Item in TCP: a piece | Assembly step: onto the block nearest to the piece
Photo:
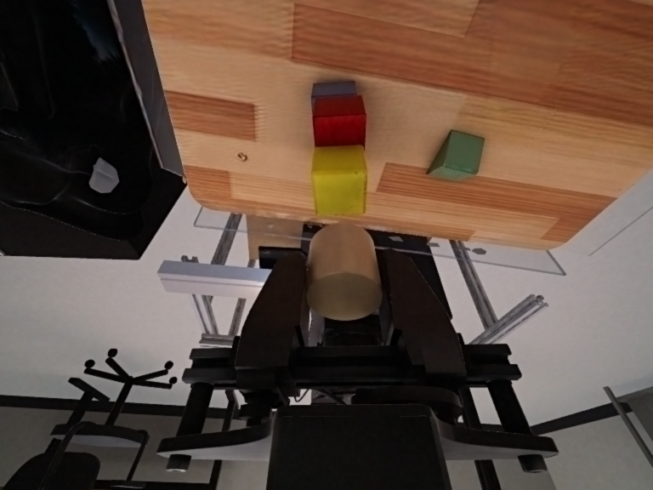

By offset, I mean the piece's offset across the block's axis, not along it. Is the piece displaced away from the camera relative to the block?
Yes

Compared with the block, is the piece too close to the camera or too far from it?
Too far

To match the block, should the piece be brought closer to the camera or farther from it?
Closer

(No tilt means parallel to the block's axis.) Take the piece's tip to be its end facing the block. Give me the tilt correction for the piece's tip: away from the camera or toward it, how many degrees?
Toward the camera, 6.0°

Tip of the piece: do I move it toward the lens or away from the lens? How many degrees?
Toward the lens, 6.0°

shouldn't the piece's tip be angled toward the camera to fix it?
yes
